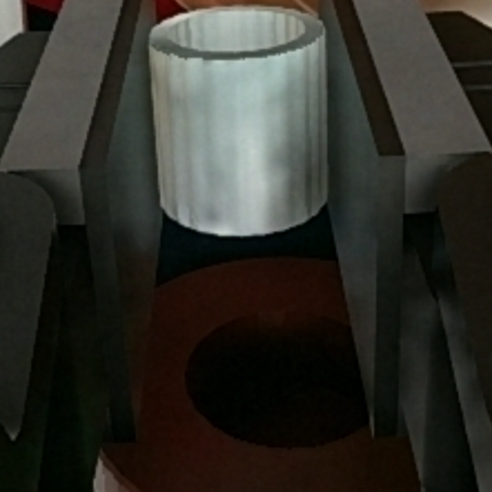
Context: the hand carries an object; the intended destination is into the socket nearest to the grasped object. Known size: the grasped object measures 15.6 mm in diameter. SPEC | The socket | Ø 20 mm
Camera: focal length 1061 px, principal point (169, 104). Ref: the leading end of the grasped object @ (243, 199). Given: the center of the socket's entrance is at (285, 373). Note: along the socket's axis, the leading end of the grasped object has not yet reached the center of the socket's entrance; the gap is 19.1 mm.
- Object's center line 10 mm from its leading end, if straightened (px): (240, 103)
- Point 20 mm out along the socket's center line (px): (284, 201)
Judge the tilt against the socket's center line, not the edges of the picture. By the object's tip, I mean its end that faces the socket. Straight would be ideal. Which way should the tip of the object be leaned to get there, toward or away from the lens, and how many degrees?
Away from the lens, 5°
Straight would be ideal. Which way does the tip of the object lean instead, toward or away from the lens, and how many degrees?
Toward the lens, 5°
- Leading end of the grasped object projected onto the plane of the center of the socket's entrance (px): (248, 361)
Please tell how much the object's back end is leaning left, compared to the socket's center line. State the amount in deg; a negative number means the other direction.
1
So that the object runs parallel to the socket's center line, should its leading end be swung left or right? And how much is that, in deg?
1° left
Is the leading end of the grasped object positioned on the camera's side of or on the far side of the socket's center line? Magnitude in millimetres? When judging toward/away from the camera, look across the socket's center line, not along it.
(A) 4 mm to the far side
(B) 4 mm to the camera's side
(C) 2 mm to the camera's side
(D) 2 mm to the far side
D
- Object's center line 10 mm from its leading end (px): (239, 99)
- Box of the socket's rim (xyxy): [184, 310, 388, 448]
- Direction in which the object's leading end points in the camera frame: [0.06, 0.93, 0.36]
